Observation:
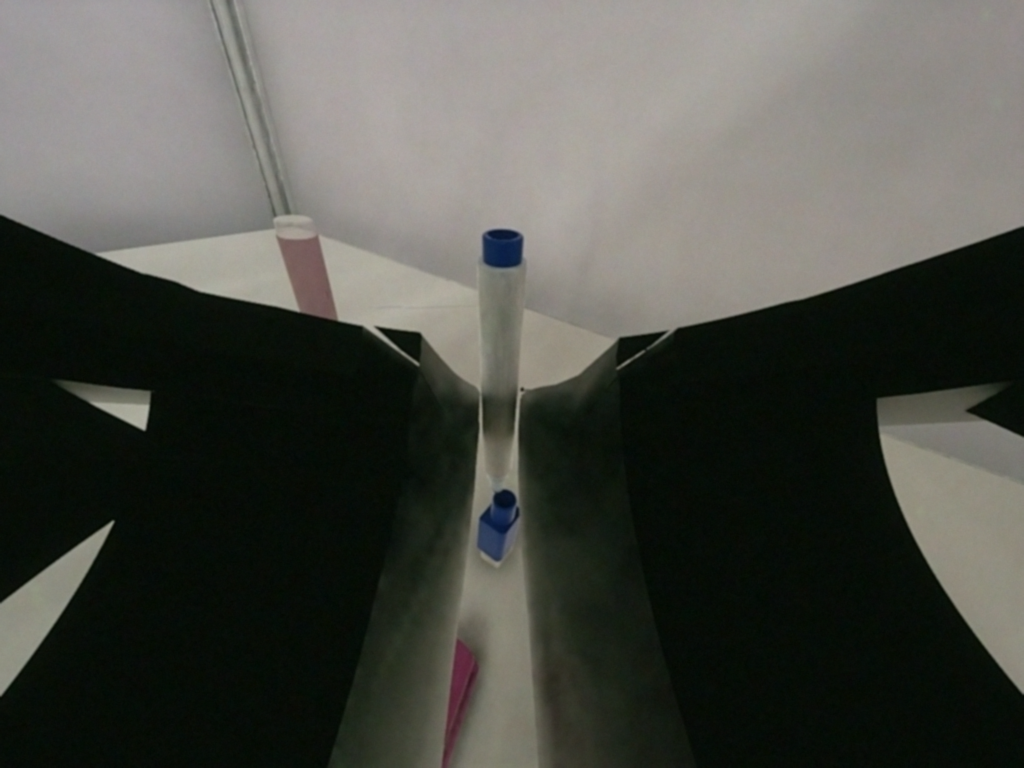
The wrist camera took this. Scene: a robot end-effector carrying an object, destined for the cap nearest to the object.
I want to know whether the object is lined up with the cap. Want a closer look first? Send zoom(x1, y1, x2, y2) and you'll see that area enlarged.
zoom(450, 420, 550, 520)
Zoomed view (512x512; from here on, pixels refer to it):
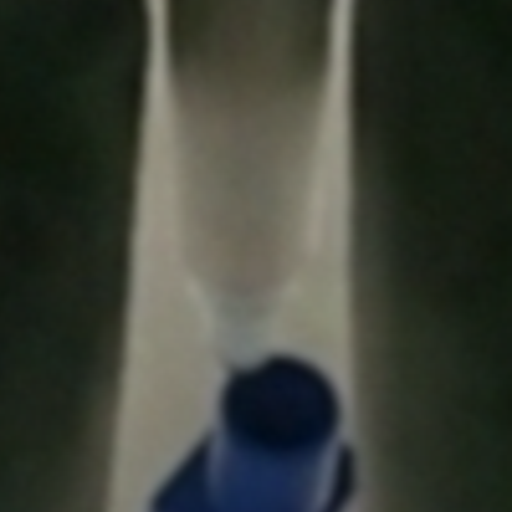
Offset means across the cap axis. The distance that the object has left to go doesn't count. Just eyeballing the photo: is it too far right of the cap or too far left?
It's too far left.
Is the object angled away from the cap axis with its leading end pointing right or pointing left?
Right
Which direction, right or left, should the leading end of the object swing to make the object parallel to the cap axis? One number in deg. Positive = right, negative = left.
-3
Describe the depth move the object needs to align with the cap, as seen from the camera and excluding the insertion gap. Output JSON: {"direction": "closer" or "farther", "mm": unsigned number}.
{"direction": "farther", "mm": 0.6}
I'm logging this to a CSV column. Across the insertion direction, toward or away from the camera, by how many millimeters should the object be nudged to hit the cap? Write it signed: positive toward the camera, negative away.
-0.6
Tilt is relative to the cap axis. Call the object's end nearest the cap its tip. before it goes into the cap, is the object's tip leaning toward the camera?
no
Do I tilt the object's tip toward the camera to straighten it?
Yes.
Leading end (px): (241, 363)
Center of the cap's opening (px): (280, 405)
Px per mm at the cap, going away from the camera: 12.4
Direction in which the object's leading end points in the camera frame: [-0.04, 0.74, 0.67]
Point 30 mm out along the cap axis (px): (326, 119)
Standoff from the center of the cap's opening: 5.2 mm
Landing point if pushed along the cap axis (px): (235, 406)
